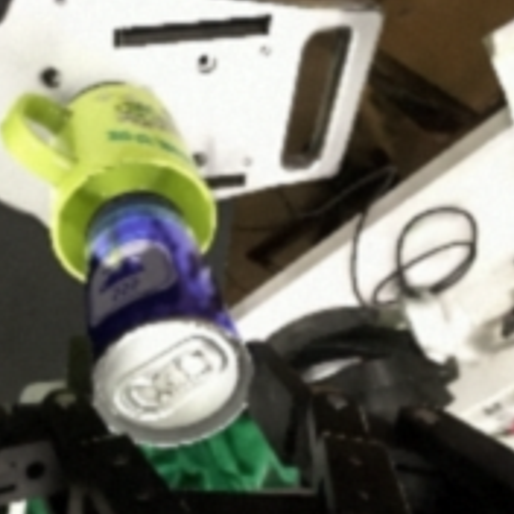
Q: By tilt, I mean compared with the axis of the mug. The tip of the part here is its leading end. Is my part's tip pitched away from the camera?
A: Yes.
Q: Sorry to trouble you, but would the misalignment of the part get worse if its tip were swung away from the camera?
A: Yes
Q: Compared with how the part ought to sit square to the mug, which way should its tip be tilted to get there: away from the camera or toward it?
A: Toward it
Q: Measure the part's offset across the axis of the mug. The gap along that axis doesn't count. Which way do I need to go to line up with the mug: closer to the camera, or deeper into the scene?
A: Deeper into the scene.
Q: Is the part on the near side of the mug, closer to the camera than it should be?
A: Yes
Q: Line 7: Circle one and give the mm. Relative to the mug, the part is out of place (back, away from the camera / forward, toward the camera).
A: Forward, toward the camera, 4 mm
